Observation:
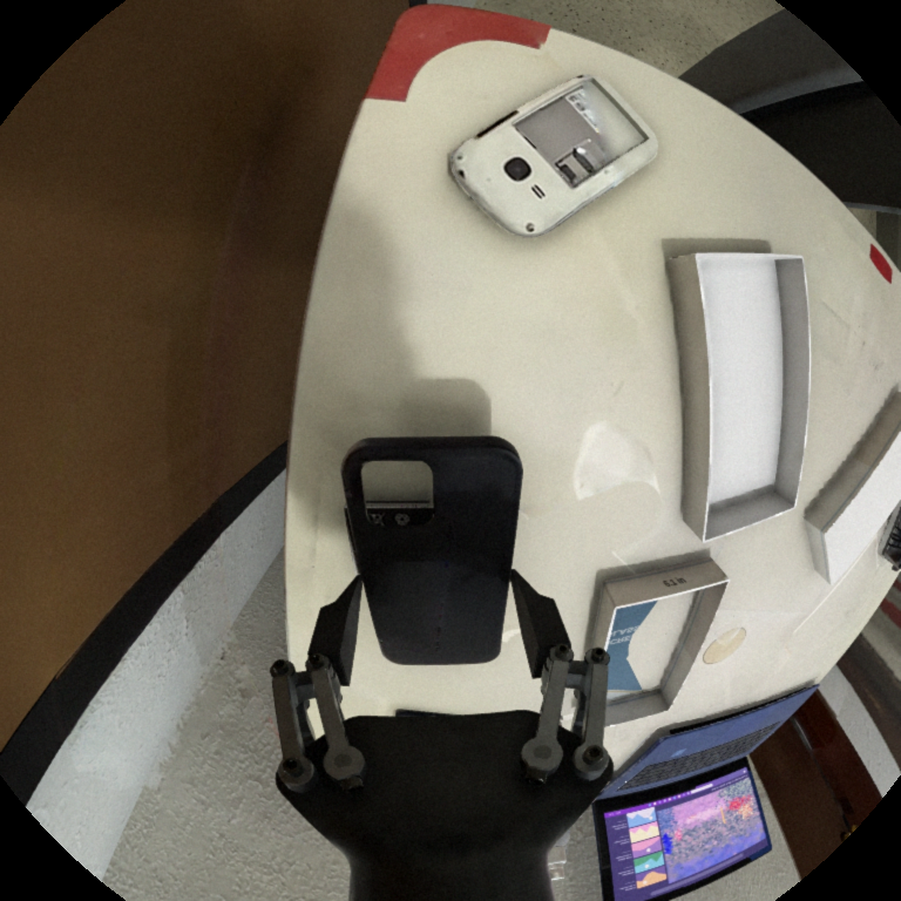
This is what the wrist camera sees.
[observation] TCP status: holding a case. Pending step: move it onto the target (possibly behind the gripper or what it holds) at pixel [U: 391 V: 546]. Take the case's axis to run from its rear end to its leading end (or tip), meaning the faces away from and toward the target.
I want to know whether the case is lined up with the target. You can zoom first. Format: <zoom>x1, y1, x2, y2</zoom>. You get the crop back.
<zoom>190, 400, 590, 800</zoom>
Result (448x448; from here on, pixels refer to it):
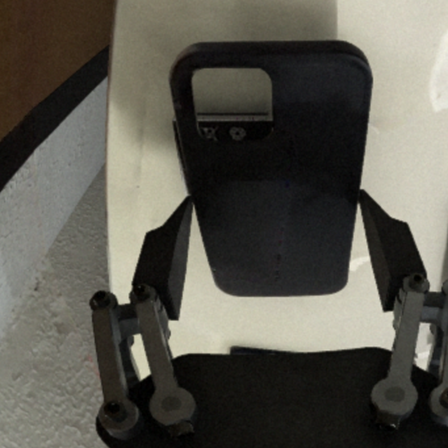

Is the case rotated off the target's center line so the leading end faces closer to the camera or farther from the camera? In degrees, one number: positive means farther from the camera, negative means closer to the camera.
-7

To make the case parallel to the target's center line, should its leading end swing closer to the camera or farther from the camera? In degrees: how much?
7° farther

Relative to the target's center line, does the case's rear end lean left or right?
Right

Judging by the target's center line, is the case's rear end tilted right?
Yes

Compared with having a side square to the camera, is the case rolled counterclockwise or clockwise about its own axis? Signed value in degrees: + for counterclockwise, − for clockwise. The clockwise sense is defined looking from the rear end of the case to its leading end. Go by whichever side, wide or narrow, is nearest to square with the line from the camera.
+2

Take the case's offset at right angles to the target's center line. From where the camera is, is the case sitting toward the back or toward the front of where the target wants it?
front

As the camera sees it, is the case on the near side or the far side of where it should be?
the near side

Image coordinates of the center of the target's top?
(226, 164)

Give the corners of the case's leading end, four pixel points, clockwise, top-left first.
(167, 42), (369, 35), (344, 277), (220, 281)

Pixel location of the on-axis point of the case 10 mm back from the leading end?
(276, 208)

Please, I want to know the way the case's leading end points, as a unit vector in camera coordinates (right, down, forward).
[-0.04, -0.48, 0.88]

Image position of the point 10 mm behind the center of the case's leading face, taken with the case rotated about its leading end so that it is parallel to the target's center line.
(275, 206)

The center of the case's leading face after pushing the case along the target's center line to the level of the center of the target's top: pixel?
(278, 164)
